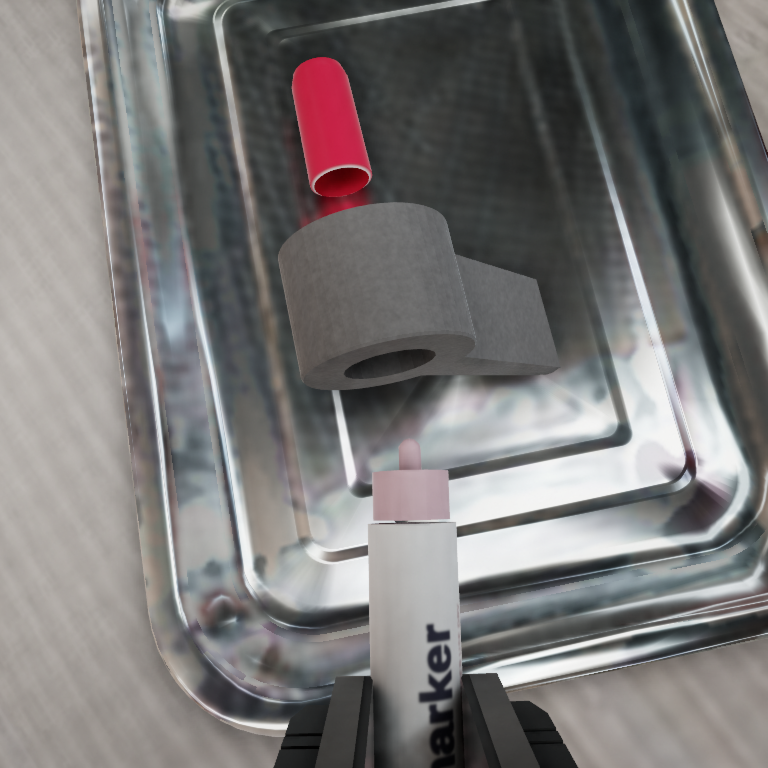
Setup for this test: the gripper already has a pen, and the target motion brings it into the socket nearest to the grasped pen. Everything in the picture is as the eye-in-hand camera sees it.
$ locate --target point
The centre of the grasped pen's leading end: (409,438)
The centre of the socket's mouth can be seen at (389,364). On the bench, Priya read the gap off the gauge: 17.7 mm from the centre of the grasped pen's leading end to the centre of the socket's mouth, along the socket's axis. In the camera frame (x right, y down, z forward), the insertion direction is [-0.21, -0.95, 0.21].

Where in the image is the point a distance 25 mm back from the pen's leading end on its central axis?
(413,575)
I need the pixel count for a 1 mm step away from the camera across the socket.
1.1
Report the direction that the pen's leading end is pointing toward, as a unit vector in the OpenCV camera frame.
[-0.02, -0.98, 0.18]
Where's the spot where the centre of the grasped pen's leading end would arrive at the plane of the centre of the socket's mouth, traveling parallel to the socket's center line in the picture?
(389,349)
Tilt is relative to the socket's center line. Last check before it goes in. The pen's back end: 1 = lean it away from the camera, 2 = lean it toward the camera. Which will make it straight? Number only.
2
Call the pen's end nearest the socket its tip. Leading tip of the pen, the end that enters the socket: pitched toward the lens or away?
Toward the lens
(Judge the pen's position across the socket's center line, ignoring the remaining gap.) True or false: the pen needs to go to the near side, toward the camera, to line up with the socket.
False
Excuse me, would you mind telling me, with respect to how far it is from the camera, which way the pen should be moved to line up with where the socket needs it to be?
Farther from the camera
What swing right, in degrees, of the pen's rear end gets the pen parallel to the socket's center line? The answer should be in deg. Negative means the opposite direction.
10.9
